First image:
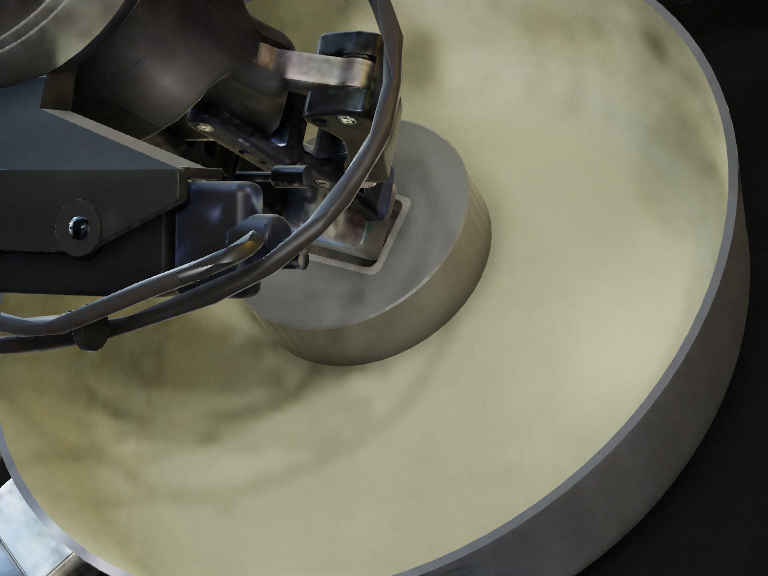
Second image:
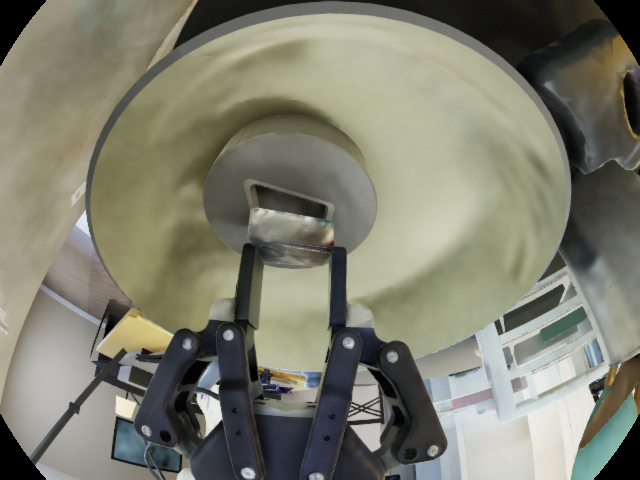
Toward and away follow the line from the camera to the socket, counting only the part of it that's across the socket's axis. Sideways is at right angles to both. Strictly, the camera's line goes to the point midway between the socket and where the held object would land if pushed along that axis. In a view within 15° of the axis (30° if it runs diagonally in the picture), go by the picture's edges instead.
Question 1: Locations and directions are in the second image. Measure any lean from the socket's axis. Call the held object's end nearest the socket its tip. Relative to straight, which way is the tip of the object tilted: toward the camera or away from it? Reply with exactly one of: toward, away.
toward
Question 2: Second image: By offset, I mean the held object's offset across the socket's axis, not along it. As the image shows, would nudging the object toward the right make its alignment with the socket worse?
Yes
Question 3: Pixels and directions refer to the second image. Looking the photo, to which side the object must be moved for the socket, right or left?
Left
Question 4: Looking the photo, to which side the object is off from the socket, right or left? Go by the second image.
Right
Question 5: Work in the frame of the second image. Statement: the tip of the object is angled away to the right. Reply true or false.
false
